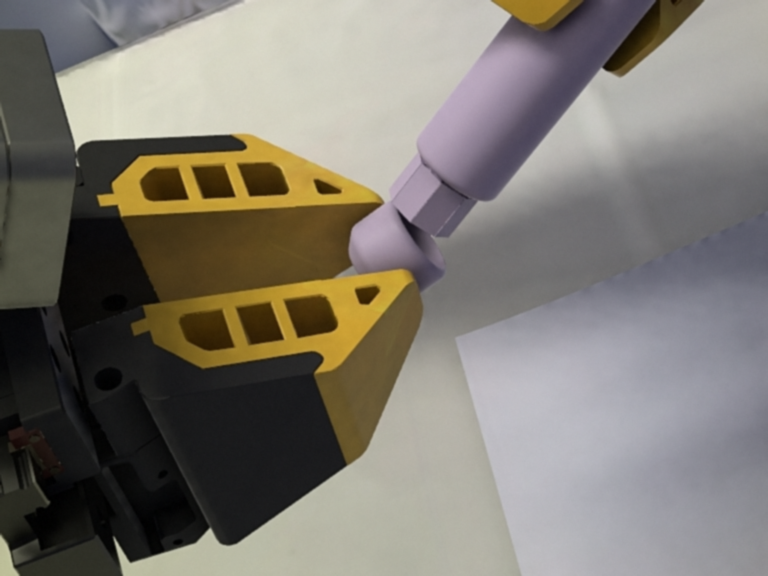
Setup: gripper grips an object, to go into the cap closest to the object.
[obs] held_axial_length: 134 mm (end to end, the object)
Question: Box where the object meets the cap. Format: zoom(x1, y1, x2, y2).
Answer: zoom(280, 0, 640, 360)
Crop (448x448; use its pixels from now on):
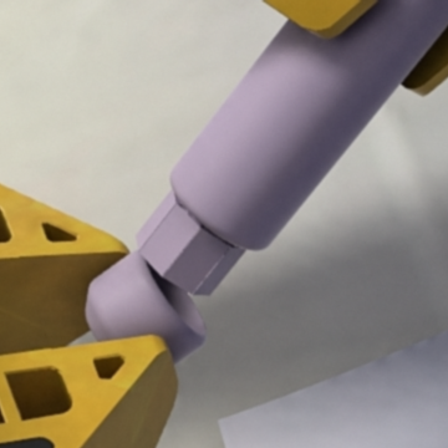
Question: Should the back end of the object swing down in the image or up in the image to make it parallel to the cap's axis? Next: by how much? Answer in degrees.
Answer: 15 degrees down
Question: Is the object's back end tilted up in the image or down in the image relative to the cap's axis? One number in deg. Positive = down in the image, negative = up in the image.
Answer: -15
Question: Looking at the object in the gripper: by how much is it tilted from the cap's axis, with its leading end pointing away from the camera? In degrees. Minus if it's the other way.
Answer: 7
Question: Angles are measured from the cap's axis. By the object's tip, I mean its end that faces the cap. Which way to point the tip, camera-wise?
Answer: Toward the camera.
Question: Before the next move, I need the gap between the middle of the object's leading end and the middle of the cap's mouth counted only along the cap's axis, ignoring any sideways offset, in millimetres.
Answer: 5.1
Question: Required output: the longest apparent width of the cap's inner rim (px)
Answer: 100
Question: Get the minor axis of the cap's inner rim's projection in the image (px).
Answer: 21
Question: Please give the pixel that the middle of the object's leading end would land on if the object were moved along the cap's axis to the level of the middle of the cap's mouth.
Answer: [149, 281]
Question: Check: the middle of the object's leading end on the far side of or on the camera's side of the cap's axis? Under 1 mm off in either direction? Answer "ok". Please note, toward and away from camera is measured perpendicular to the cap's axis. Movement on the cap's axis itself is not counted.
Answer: camera's side
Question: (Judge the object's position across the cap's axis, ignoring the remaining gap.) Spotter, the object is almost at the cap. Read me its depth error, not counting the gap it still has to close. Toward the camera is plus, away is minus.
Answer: +11.9 mm
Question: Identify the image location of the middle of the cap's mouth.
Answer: [175, 293]
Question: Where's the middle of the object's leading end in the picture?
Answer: [172, 265]
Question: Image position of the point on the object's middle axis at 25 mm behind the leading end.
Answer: [258, 157]
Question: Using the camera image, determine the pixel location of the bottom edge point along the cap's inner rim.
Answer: [204, 334]
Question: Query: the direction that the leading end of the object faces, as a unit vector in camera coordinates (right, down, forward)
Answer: [-0.58, 0.73, 0.36]
